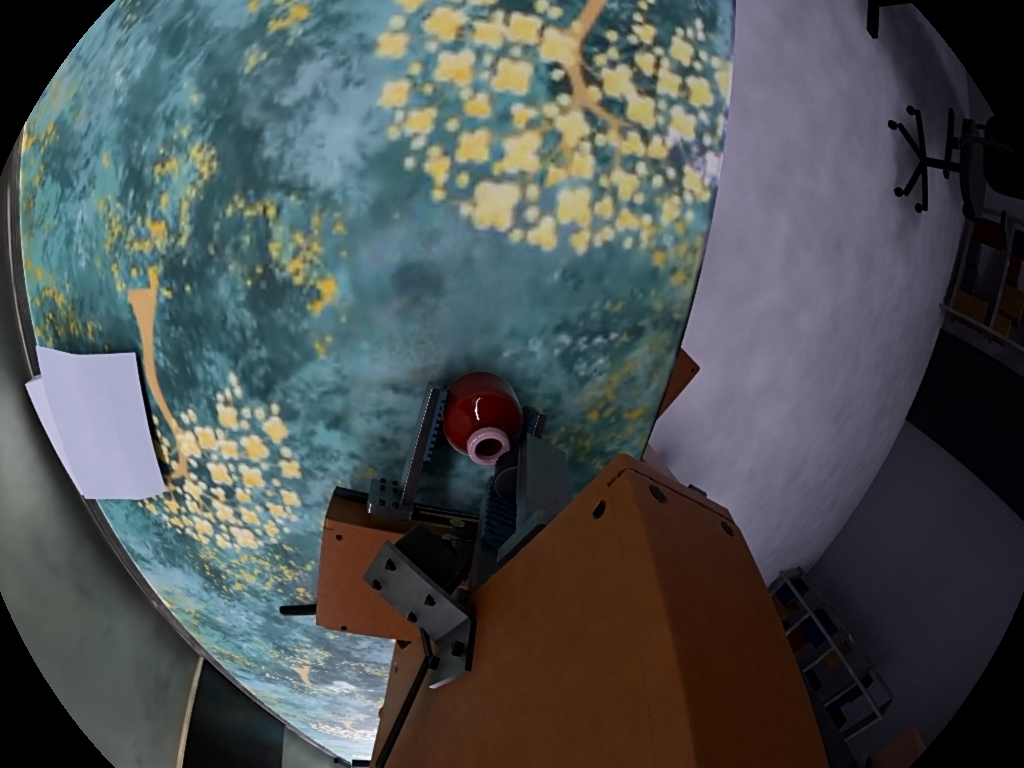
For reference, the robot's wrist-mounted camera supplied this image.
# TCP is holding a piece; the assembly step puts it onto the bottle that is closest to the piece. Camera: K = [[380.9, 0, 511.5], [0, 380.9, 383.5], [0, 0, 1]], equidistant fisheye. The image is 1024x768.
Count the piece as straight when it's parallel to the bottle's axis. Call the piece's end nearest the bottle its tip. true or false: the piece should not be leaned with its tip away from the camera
true

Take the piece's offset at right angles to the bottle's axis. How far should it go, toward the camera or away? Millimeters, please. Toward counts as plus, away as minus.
+10.9 mm

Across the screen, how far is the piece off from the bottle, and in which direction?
12.5 mm to the right

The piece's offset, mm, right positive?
12.5 mm

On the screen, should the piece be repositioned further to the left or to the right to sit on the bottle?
It should be repositioned further to the left.

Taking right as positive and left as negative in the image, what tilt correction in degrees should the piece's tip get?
-15°

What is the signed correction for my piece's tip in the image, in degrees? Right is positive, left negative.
-15°

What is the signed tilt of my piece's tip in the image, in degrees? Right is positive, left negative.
15°
